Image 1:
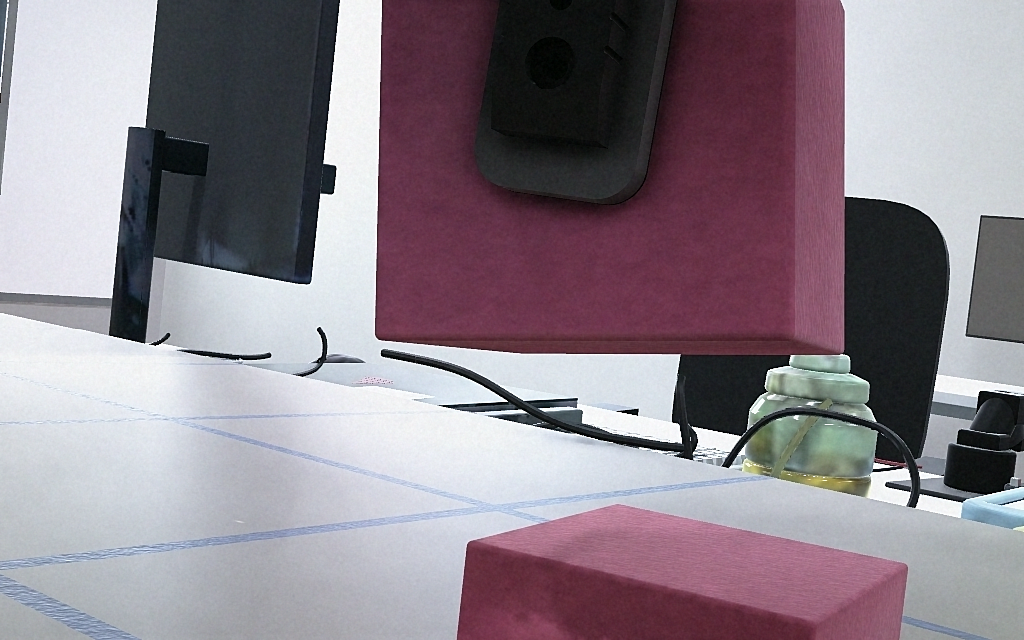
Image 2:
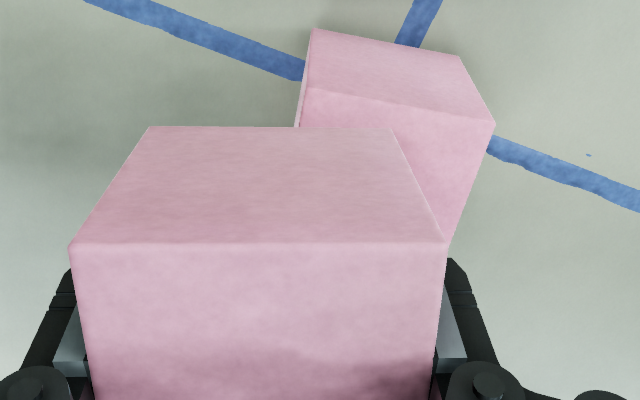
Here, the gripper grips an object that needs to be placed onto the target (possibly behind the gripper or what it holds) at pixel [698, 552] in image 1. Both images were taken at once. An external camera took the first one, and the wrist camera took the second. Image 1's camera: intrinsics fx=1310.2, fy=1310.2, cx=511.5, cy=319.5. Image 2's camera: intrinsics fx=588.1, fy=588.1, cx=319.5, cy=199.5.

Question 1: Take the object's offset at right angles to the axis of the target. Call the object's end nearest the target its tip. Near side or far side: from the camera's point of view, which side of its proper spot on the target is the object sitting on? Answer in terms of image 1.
Near side

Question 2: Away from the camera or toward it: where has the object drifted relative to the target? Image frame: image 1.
Toward it

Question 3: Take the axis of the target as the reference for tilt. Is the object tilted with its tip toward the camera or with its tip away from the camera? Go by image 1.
It's tilted 5° with its tip toward the camera.

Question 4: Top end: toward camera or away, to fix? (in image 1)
toward

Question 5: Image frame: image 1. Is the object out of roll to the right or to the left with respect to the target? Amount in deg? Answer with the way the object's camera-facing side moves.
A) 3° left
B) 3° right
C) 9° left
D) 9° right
D

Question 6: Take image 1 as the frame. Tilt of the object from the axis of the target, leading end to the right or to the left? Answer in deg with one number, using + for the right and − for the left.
+6
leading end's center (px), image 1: [629, 348]
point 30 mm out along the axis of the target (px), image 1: [718, 379]
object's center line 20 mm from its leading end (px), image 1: [631, 216]
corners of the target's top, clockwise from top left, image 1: [462, 539], [615, 501], [912, 563], [816, 623]
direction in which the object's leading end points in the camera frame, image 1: [-0.02, 1.00, -0.05]
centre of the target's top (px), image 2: [379, 189]
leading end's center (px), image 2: [272, 230]
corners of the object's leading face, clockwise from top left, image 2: [147, 124], [391, 126], [376, 318], [168, 320]
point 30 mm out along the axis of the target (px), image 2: [386, 246]
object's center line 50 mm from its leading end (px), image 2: [265, 358]
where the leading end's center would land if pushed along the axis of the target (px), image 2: [282, 165]
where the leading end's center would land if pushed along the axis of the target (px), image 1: [603, 577]
